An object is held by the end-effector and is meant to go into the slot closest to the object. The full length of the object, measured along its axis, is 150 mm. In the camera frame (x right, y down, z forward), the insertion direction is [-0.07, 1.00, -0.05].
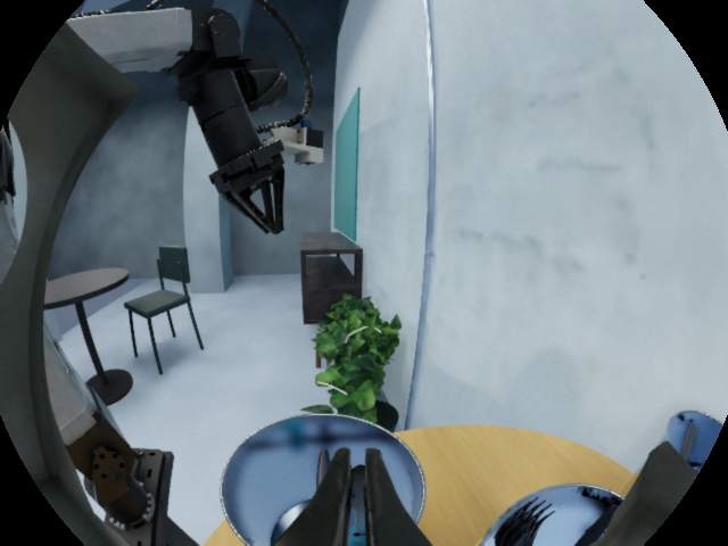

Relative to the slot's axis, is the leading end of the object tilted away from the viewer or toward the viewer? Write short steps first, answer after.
Leading end at [363, 531]
50 mm back along its center line: [363, 520]
If it were straight, that would be at [368, 493]
The difference has a component of 22.4 px toward the viewer
At about 0.95 px/mm, that's 22.4 / 0.95 = 23.6 mm
Its rear end leans asin(23.6 / 50) = 28° that way, so its leading end points away from the viewer
Answer: Away
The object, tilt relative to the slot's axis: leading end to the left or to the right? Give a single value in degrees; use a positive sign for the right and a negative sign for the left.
+2
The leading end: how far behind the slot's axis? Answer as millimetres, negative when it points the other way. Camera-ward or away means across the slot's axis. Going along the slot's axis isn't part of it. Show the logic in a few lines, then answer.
Leading end at [363, 531], slot at [360, 533]
Gap along the axis ≈ 1.9 mm
Pushed straight in, it lands at [363, 533]
Its miss has a component of 0.4 px away from the viewer
Scale that way ≈ 0.85 px/mm
Offset = 0.4 / 0.85 = 0.5 mm
Answer: +0.5
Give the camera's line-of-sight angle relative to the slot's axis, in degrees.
38°
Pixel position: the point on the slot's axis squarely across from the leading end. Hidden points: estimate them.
[360, 532]
